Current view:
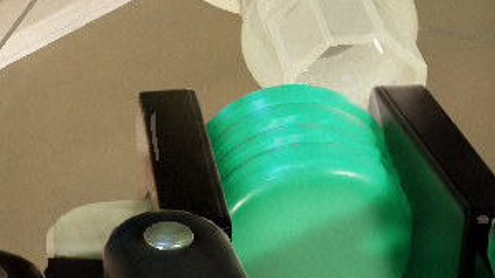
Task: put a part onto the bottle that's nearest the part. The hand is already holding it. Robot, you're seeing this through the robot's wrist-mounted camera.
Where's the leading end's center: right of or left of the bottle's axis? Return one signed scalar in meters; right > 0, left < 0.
-0.011
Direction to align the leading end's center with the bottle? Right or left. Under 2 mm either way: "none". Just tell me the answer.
right
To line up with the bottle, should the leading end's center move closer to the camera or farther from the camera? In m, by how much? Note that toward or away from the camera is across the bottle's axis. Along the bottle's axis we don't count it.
closer, 0.001 m
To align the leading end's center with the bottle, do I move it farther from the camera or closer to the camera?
closer
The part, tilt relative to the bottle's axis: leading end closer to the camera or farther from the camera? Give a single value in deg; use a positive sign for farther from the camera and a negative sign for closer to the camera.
-1.3
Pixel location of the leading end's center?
(285, 162)
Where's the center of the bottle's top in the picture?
(354, 96)
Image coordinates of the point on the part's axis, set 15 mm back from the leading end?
(306, 240)
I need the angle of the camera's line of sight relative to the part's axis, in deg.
38.8°
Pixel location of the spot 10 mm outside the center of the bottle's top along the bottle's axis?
(371, 140)
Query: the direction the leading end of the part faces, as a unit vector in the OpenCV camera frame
[-0.05, -0.48, 0.88]
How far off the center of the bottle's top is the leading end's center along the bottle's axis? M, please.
0.008 m
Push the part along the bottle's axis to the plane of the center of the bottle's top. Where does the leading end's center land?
(276, 127)
